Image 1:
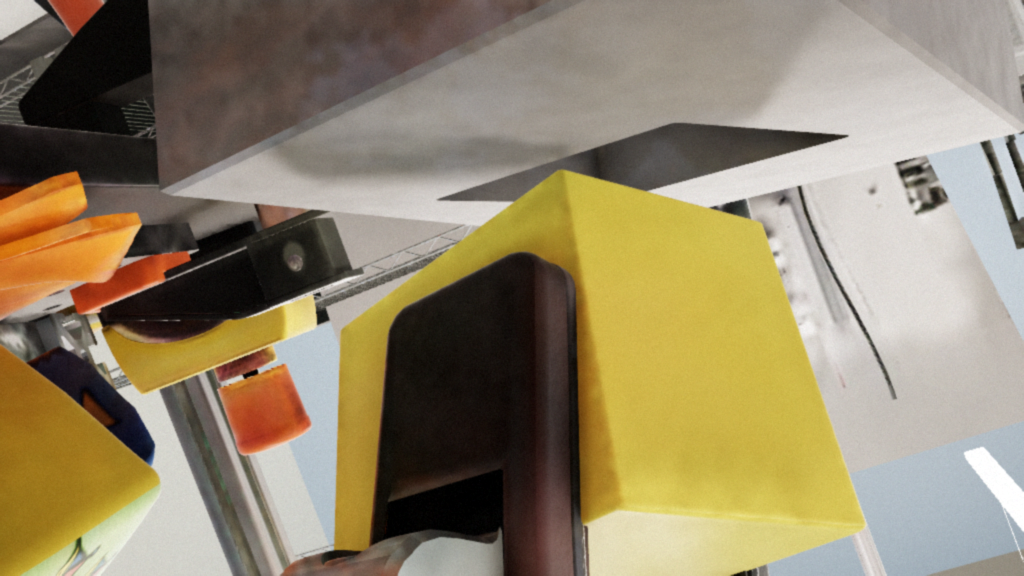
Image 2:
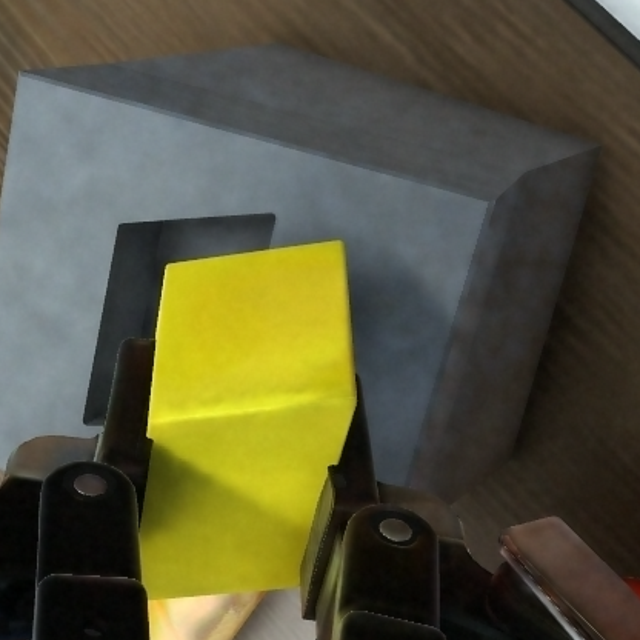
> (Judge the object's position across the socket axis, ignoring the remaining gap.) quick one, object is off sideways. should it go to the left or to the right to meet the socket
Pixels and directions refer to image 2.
to the left
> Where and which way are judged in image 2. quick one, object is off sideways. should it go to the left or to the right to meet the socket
to the left
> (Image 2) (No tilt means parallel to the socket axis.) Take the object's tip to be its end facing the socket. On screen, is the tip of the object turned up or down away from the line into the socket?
up
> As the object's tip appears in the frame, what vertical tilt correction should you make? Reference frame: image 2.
Tip tilted down
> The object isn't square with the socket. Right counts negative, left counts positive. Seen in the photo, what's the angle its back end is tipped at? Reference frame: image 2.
-16°
